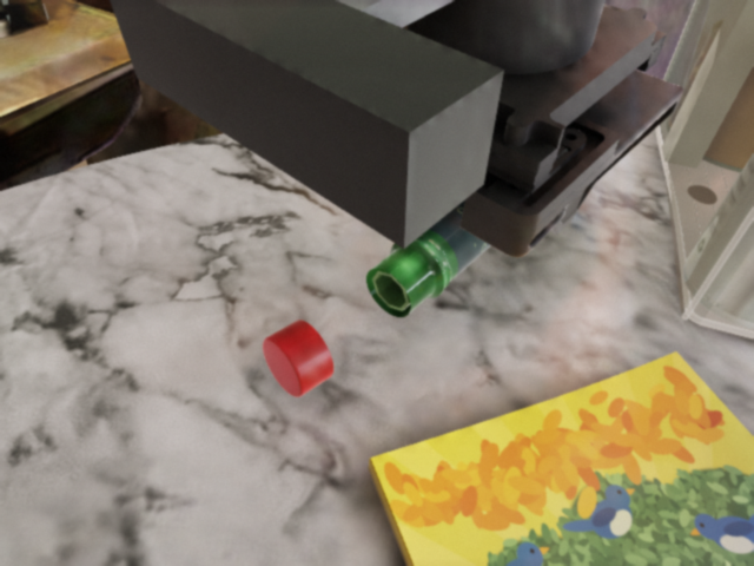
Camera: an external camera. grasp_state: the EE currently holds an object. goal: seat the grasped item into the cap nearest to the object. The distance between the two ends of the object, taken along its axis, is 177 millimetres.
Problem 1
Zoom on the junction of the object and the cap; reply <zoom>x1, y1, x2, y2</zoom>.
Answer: <zoom>240, 160, 510, 430</zoom>
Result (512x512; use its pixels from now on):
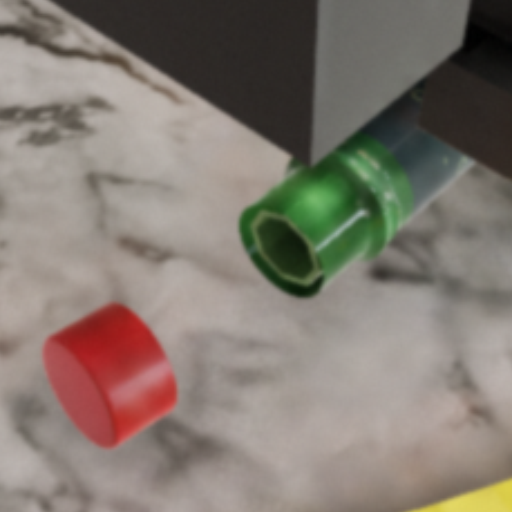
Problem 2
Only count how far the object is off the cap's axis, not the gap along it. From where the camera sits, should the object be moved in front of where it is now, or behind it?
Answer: behind
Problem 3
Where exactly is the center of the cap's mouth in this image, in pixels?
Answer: [138, 357]
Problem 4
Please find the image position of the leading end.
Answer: [280, 252]
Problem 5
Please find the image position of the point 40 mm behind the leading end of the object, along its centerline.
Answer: [398, 153]
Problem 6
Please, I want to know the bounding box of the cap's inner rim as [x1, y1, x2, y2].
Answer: [102, 304, 176, 409]
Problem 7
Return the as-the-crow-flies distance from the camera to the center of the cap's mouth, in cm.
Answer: 20.2 cm
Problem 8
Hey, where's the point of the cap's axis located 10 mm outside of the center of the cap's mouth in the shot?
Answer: [180, 331]
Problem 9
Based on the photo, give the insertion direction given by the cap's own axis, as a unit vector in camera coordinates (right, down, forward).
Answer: [-0.74, 0.43, -0.52]
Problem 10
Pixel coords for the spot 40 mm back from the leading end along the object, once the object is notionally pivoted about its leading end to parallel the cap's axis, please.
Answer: [412, 172]
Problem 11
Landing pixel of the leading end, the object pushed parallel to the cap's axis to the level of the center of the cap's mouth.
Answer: [138, 336]
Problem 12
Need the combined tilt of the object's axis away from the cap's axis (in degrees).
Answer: 8°
